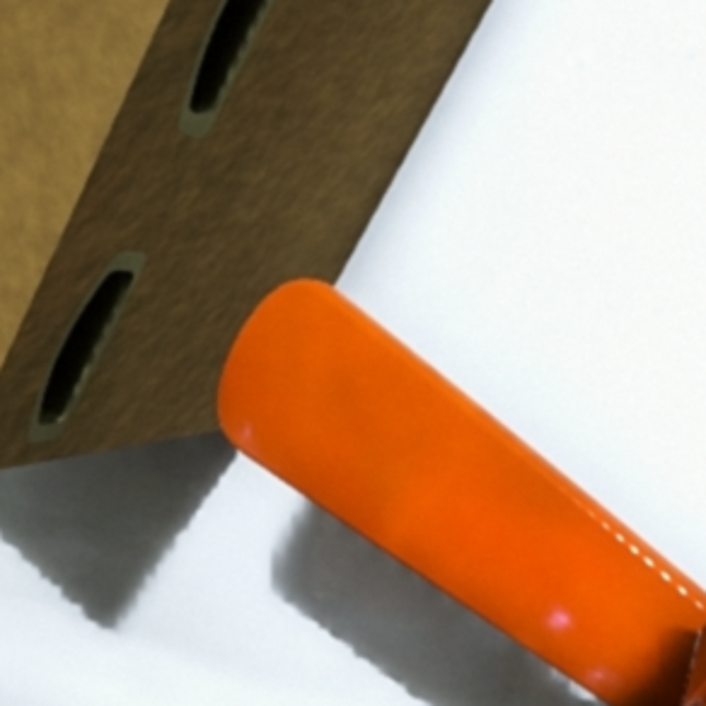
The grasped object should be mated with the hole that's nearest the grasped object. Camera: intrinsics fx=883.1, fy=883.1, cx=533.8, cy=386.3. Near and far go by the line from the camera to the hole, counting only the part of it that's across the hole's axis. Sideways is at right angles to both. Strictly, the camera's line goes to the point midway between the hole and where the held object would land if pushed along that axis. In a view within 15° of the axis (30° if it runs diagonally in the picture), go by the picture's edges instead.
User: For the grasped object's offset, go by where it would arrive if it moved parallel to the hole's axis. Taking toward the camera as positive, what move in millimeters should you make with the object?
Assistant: -6.7 mm
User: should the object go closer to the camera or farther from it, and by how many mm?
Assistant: farther from the camera, 6.7 mm
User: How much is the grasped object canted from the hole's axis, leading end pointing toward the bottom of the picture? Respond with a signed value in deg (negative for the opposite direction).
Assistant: 1
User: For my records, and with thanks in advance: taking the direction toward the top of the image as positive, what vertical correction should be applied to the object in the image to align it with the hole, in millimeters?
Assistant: -13.0 mm
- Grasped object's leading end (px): (242,339)
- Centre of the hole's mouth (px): (80,349)
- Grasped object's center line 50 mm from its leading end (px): (589,598)
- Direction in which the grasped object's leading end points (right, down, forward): [-0.80, -0.56, 0.21]
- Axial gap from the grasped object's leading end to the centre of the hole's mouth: 19.5 mm
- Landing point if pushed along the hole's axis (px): (128,250)
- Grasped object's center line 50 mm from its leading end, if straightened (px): (583,606)
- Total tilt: 1 degree
